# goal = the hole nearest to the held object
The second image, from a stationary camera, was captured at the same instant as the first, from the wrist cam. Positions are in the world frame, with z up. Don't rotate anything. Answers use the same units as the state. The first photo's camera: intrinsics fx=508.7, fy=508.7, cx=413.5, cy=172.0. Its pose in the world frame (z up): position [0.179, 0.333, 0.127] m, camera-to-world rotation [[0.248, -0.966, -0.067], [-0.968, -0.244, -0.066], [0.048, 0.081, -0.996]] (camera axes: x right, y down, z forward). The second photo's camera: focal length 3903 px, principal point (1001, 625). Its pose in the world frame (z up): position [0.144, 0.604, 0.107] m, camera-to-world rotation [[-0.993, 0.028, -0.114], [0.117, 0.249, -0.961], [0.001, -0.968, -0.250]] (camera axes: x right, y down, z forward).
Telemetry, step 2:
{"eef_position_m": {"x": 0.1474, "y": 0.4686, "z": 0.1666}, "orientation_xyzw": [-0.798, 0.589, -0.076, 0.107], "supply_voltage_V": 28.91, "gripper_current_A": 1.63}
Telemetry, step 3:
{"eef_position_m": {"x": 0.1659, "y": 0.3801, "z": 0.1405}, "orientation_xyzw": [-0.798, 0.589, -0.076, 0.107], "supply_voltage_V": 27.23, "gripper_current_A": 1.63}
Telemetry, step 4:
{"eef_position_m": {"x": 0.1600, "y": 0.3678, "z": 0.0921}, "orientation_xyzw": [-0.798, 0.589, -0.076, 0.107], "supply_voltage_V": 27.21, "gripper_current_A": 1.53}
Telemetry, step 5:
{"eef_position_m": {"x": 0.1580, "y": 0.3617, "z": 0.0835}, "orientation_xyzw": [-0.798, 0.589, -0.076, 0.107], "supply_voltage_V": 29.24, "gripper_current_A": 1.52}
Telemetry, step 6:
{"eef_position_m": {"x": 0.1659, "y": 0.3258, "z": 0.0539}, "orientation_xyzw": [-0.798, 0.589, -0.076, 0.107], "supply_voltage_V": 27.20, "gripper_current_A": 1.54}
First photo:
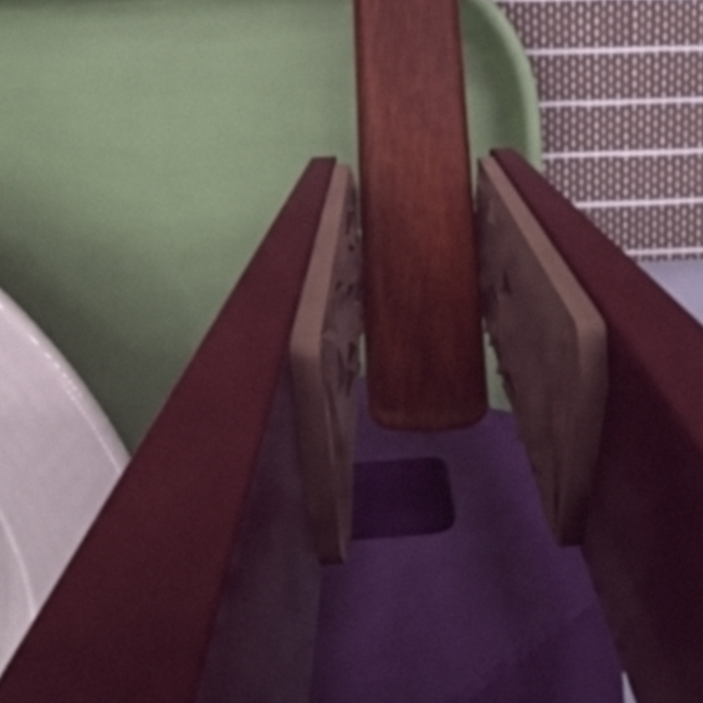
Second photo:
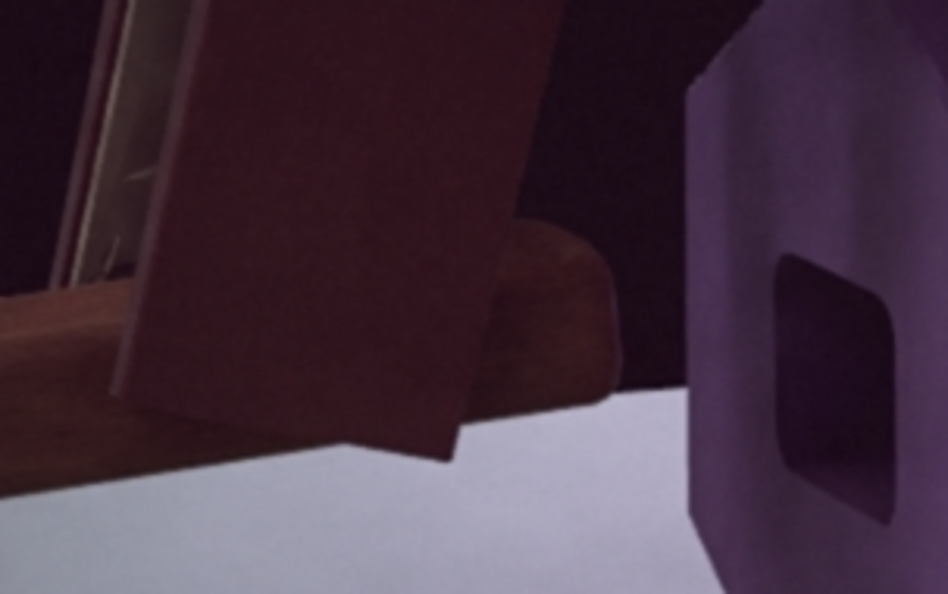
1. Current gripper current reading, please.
1.54 A

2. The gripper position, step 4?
{"x": 0.1600, "y": 0.3678, "z": 0.0921}

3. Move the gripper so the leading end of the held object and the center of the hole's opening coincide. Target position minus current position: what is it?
{"x": -0.0168, "y": 0.0031, "z": -0.0060}

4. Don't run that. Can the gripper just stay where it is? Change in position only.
{"x": 0.0000, "y": 0.0000, "z": 0.0000}
